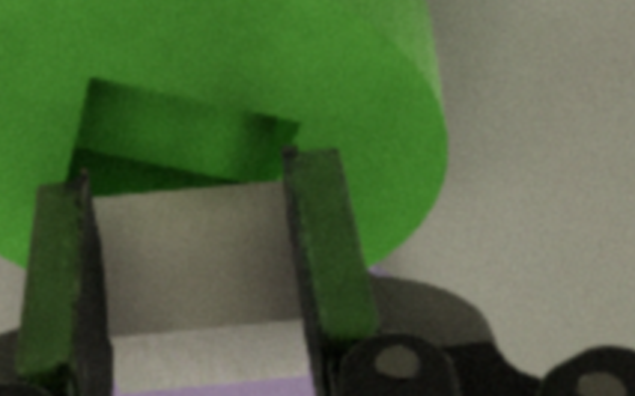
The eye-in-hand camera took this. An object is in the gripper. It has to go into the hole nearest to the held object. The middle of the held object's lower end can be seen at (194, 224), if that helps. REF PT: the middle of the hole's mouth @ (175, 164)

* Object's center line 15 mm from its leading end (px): (204, 321)
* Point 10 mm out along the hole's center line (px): (171, 214)
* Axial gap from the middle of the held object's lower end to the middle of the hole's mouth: 13 mm
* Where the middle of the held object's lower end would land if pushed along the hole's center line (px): (199, 156)

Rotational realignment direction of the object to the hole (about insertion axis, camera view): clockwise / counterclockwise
clockwise

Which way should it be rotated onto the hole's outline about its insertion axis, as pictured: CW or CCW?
CW

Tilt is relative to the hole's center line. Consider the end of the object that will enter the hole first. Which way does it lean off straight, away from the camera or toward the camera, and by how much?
Toward the camera, 12.7°

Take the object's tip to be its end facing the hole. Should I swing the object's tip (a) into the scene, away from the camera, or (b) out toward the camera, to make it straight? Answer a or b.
a

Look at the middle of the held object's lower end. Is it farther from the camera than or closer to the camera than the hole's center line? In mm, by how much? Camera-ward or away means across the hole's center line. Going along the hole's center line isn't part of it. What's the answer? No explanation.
2 mm closer

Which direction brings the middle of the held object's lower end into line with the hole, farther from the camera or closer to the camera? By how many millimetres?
2 mm farther

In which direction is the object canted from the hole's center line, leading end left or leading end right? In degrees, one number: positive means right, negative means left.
-9.1

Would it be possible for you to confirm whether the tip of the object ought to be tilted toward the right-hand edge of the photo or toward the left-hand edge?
It ought to be tilted toward the right-hand edge.

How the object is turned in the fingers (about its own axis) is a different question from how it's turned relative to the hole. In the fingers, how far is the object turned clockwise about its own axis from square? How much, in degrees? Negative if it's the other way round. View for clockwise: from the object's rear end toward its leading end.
2.8
